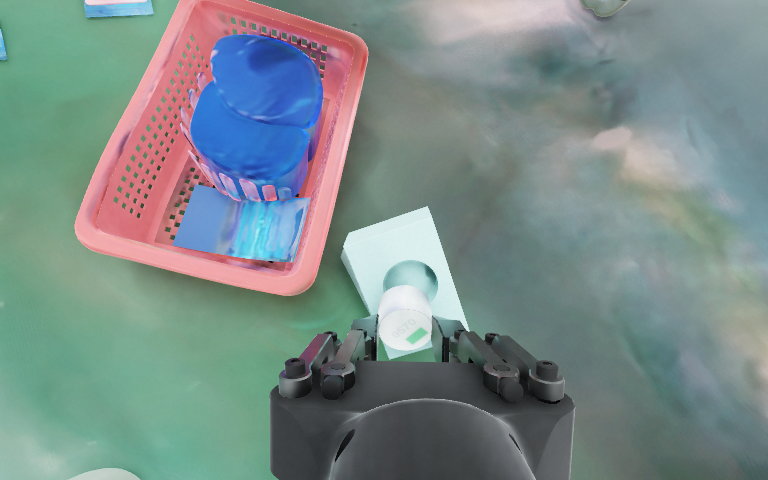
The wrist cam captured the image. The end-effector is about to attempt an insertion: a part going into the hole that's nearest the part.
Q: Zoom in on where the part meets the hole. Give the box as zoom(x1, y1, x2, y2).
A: zoom(340, 220, 480, 360)
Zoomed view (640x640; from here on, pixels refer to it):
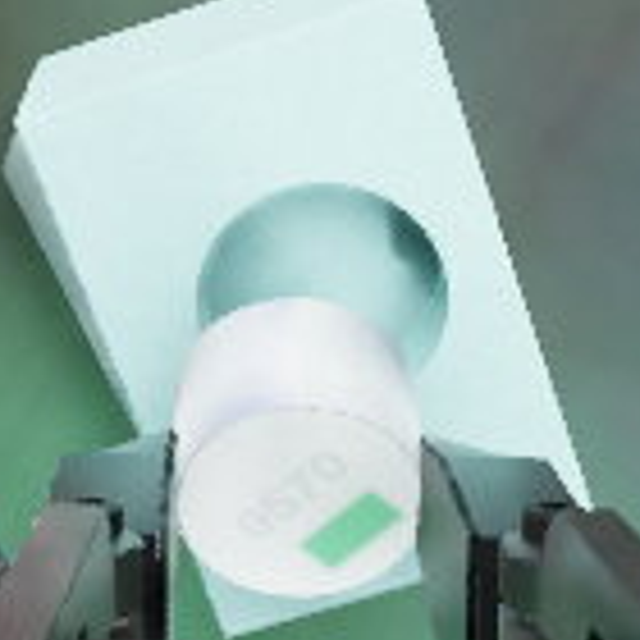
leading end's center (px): [293, 394]
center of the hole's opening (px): [321, 301]
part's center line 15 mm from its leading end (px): [296, 469]
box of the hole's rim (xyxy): [196, 183, 448, 415]
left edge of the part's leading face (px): [174, 401]
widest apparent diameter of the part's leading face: 240 px
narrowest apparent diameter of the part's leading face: 189 px
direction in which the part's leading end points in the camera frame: [0.02, -0.48, 0.88]
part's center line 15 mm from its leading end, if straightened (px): [296, 449]
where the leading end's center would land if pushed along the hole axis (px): [292, 371]
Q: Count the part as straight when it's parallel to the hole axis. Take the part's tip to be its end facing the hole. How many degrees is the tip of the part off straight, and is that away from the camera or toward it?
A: 12°, toward the camera
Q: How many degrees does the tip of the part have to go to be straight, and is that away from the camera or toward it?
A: 12°, away from the camera
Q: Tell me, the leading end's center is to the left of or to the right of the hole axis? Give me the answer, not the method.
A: left
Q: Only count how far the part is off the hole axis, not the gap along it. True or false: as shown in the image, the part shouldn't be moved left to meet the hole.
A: True
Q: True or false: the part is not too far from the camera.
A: False
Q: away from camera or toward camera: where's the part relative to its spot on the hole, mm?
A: away from camera, 10.1 mm
